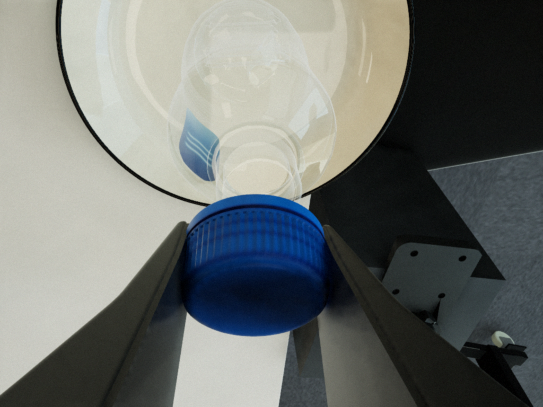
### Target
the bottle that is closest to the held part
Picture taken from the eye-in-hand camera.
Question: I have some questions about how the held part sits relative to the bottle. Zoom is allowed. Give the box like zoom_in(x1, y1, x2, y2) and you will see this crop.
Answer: zoom_in(30, 20, 340, 330)
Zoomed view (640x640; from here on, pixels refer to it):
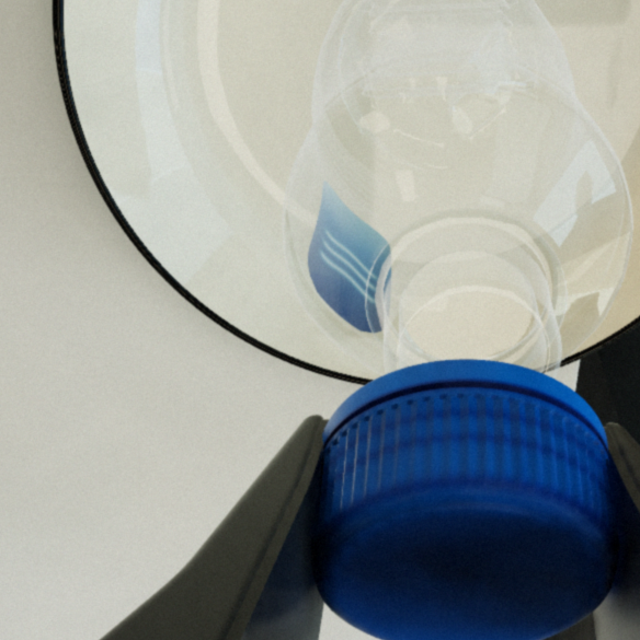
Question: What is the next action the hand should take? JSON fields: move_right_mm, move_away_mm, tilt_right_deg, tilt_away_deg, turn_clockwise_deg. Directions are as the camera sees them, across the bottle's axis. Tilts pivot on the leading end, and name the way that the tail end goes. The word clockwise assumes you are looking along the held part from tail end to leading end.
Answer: {"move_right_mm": 2.4, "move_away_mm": 9.9, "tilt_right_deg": 4, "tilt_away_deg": -12, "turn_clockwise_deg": 0}
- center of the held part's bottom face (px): (464, 457)
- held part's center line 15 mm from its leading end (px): (465, 573)
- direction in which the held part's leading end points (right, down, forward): [-0.03, -0.73, 0.68]
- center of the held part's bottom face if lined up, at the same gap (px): (491, 519)
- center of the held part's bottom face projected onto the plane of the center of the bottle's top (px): (450, 302)
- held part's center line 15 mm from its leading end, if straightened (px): (473, 552)
